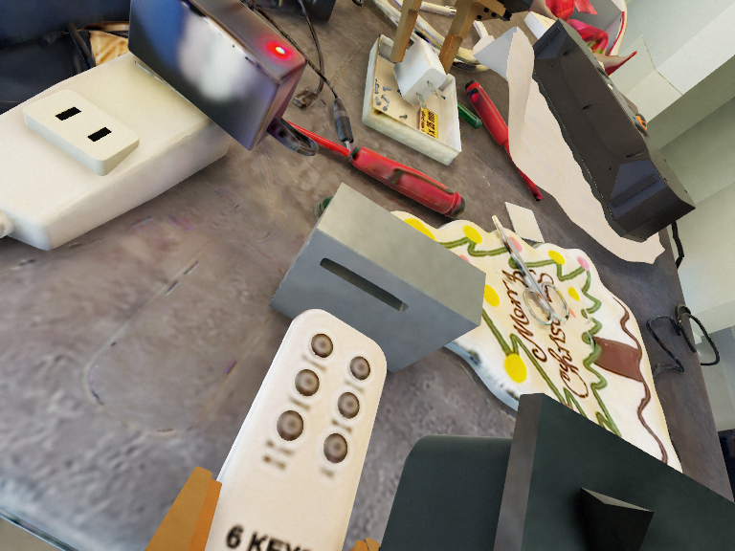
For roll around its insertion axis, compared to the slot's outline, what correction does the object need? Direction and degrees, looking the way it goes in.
Counterclockwise 7°
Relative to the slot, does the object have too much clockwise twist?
Yes.
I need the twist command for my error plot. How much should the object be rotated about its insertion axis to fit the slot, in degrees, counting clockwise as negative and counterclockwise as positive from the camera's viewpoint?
7°
